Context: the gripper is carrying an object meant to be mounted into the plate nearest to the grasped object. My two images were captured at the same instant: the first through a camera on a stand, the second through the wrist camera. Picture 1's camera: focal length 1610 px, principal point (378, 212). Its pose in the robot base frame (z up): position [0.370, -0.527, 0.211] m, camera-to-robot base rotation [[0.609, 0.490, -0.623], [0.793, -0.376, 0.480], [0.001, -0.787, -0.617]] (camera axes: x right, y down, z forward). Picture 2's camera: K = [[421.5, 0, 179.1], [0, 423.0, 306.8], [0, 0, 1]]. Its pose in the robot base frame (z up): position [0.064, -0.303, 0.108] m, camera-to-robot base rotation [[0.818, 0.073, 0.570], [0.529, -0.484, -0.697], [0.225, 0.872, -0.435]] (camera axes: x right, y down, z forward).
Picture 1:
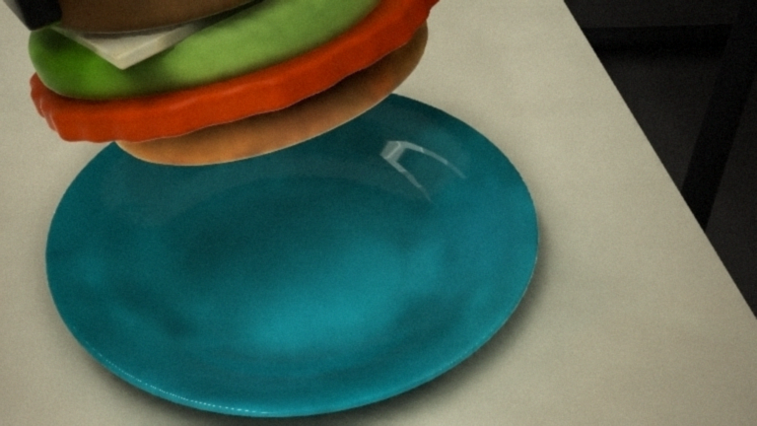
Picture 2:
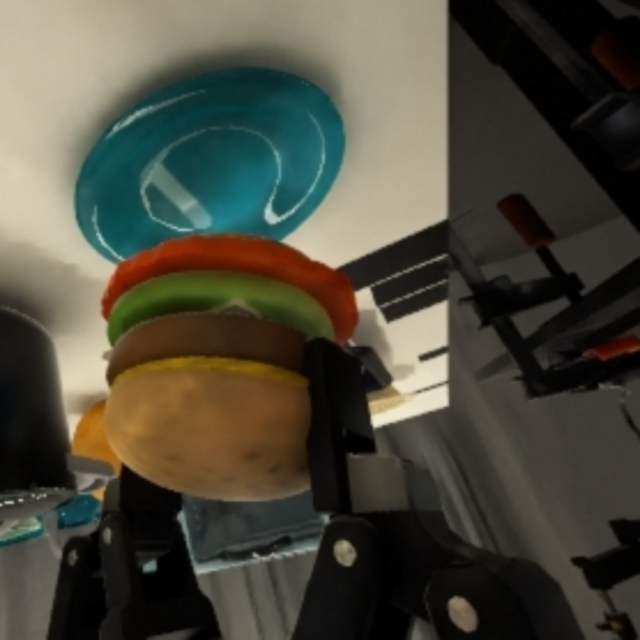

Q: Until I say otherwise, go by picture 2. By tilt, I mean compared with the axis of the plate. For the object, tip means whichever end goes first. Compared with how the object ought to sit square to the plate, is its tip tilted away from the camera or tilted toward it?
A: Away from the camera
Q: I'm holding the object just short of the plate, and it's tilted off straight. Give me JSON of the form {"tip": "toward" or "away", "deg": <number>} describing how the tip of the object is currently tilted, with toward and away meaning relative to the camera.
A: {"tip": "away", "deg": 9}
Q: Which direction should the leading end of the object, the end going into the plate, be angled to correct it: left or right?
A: left
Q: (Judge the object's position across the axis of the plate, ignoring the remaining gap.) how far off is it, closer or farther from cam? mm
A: farther, 1 mm
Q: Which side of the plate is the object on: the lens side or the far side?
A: the far side
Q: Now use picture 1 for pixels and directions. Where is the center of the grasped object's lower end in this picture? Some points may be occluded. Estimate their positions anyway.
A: (275, 91)
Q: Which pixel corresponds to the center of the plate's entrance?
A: (287, 235)
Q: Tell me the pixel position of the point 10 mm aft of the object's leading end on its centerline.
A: (257, 43)
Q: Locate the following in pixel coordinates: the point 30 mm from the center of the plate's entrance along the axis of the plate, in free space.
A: (282, 111)
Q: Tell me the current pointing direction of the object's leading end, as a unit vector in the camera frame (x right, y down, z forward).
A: [0.30, 0.85, 0.44]
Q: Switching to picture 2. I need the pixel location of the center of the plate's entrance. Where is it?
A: (210, 205)
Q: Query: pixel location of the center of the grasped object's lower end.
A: (234, 287)
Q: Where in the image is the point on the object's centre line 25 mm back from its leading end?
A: (230, 355)
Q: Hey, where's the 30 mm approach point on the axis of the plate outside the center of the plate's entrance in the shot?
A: (232, 273)
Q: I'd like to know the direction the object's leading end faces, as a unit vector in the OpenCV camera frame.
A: [0.12, -0.86, 0.50]
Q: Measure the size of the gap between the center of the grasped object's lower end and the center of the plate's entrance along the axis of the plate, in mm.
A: 35
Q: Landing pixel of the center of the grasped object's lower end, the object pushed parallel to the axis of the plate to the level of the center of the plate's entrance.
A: (208, 208)
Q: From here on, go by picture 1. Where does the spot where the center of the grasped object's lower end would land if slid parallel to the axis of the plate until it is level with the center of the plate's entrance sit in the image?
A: (282, 237)
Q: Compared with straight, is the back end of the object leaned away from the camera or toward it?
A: Away from the camera
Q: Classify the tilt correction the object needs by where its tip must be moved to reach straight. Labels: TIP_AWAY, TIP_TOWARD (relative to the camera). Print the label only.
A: TIP_AWAY
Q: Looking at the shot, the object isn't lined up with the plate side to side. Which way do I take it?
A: Right
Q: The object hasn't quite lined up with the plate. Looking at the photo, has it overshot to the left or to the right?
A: It has overshot to the left.
